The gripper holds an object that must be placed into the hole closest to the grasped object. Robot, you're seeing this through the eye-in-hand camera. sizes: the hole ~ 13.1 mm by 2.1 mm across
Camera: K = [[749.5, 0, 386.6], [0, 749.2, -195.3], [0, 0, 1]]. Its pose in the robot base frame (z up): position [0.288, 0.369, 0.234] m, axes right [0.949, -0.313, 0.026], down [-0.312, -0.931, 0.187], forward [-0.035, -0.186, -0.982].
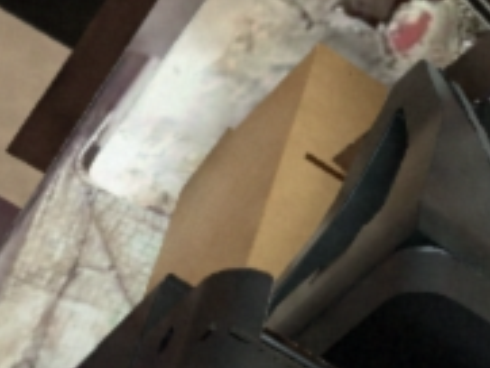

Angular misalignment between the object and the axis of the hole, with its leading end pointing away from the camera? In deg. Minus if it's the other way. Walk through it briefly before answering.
If it were straight, the object would be seen about 45° from end-on
It's seen about 45° from end-on
Its rear end leans 45 - 45 = 0°
=> 0
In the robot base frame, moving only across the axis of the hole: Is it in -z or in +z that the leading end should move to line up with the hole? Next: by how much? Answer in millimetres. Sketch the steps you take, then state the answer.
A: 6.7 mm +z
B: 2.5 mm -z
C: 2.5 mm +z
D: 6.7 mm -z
Move down in the image ≈ -5.0 mm, along [0.38, -0.81, 0.45]
Move away from the camera ≈ 0.3 mm, along [0.48, -0.25, -0.84]
z: -5.0 × 0.45 + 0.3 × -0.84 = -2.5 mm
=> B
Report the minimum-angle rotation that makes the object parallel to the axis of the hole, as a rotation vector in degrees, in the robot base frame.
[0, 1, 0]
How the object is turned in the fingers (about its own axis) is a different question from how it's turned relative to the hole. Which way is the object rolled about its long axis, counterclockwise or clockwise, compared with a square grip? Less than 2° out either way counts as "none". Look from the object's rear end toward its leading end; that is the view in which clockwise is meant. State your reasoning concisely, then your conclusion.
Across its leading end, its midline runs from (332, 158) to (368, 190)
Square in the fingers, that would run from (331, 162) to (369, 186)
So it's rolled about 10° clockwise
=> Clockwise
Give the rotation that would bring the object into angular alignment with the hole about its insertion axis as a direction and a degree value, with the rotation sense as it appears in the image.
anticlockwise 9 deg
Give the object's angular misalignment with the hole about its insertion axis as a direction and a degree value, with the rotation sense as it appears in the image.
clockwise 9 deg
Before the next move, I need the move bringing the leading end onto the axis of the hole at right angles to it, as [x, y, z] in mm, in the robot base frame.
[-1.8, 3.9, -2.5]
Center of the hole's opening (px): (326, 168)
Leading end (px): (350, 174)
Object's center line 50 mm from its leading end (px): (477, 65)
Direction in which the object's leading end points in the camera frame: [-0.58, 0.69, 0.42]
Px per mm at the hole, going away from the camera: 3.0
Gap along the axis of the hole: 5.7 mm
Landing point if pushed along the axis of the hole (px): (337, 185)
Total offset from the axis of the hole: 5.0 mm
